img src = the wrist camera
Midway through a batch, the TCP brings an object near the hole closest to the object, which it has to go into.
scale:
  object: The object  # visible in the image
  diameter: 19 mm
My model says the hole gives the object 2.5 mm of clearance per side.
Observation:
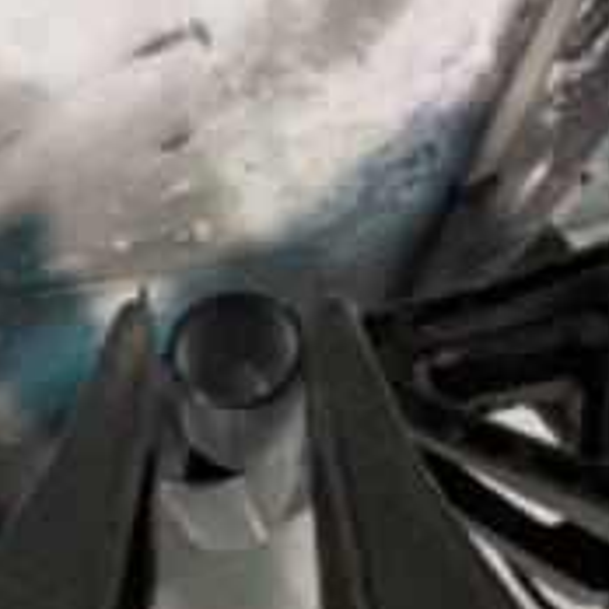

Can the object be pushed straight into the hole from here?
No. Swing the object's rear end 4.3 degrees to the left, pivoting on its leading end. Move the object 6.4 mm to the left and 7.5 mm away from the viewer. Then push it straight in.
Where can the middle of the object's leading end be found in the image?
(243, 413)
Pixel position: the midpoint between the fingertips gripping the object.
(232, 323)
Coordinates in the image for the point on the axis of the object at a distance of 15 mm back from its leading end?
(239, 373)
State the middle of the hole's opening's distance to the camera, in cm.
17.6 cm
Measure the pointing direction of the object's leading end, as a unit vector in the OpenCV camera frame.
[0.09, 0.55, 0.83]
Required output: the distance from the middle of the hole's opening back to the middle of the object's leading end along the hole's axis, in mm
12.7
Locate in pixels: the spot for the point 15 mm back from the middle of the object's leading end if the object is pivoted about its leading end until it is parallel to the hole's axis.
(232, 378)
